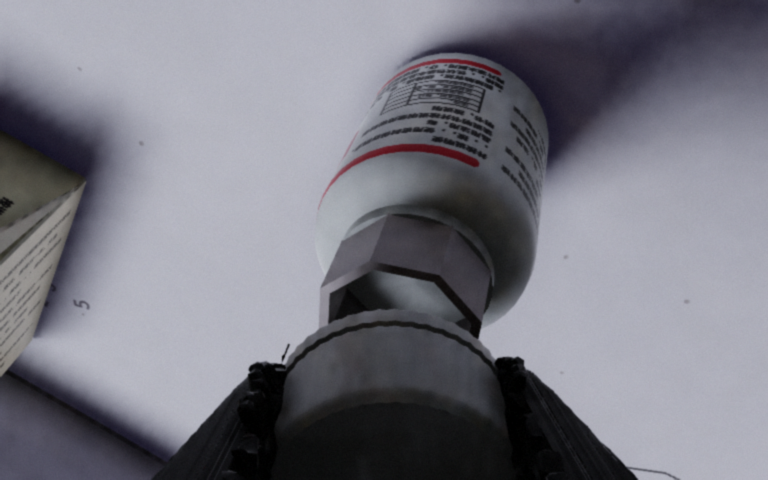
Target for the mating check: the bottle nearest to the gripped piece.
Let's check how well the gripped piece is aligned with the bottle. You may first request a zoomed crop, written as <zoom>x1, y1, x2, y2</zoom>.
<zoom>220, 70, 630, 480</zoom>
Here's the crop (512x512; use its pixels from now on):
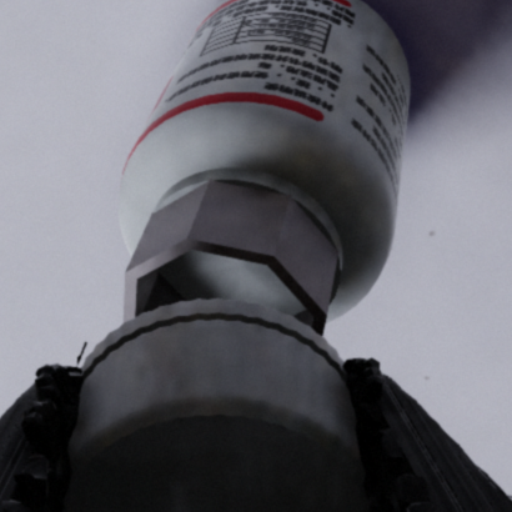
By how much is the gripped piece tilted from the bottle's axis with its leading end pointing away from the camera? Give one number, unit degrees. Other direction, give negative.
9
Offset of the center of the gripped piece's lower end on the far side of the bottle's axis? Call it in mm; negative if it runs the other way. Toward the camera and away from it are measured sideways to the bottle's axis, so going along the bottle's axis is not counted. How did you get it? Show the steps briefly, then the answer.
Leading end at [213, 412], bottle at [220, 324]
Gap along the axis ≈ 11.2 mm
Pushed straight on, it lands at [234, 338]
Its miss has a component of 9.3 px further from the camera
Scale that way ≈ 6.32 px/mm
Offset = 9.3 / 6.32 = 1.5 mm
=> 1.5
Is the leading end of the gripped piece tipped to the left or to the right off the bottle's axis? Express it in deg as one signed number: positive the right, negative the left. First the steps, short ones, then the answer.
Leading end at [213, 412]
10 mm back along its center line: [214, 484]
If it were straight, that would be at [191, 489]
The difference has a component of 20.2 px to the right
At about 10.47 px/mm, that's 20.2 / 10.47 = 1.9 mm
Its back end leans asin(1.9 / 10) = 11° that way, so its leading end points to the left
=> -11
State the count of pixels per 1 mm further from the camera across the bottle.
6.4
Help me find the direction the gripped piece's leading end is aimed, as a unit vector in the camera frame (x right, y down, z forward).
[0.00, -0.51, 0.86]
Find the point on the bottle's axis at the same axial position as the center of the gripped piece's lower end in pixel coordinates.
[198, 397]
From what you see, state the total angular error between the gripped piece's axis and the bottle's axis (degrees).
14°
